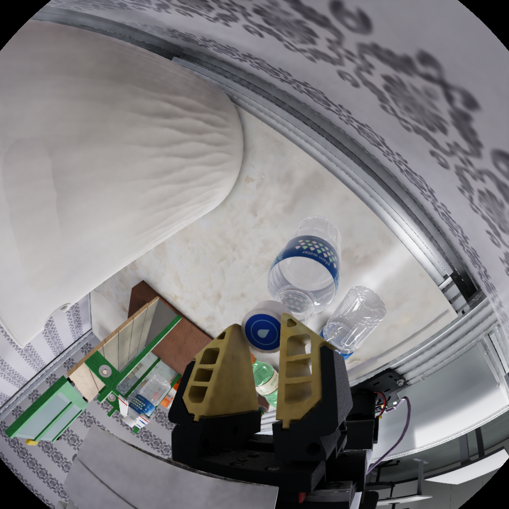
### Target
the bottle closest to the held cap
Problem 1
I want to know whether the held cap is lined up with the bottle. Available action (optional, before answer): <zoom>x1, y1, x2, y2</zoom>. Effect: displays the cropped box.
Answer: <zoom>230, 220, 350, 340</zoom>
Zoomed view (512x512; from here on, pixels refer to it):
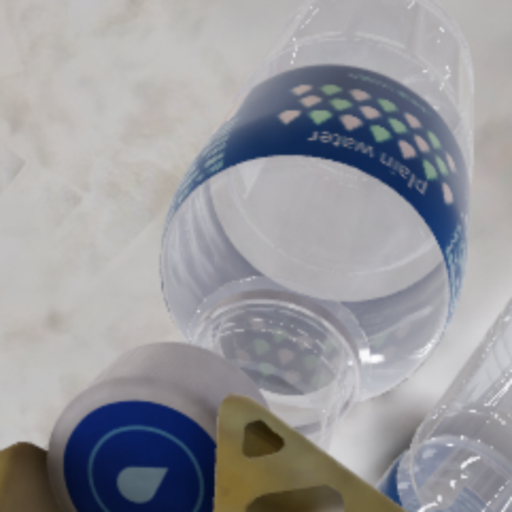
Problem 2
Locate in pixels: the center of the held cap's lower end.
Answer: [177, 437]
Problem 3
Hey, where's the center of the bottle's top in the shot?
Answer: [252, 425]
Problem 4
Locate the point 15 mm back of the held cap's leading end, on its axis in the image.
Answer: [145, 480]
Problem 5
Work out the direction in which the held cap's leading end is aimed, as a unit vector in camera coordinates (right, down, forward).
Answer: [0.36, -0.13, 0.92]
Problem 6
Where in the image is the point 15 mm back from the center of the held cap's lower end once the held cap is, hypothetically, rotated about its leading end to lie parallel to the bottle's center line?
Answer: [144, 504]
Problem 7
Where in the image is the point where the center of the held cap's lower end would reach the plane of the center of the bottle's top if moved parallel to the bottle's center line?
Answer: [198, 391]
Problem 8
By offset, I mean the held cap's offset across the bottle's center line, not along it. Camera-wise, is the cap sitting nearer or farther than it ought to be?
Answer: nearer
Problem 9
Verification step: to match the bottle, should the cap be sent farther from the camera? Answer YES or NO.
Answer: YES
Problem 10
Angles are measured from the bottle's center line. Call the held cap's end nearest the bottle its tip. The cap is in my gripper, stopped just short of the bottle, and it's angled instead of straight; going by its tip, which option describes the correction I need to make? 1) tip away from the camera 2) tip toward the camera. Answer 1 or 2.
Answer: 2
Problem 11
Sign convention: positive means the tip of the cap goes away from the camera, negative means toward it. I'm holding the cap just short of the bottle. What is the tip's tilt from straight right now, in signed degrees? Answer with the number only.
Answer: 16
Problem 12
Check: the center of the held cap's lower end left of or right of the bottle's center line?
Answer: left
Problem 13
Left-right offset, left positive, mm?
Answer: 10.0 mm
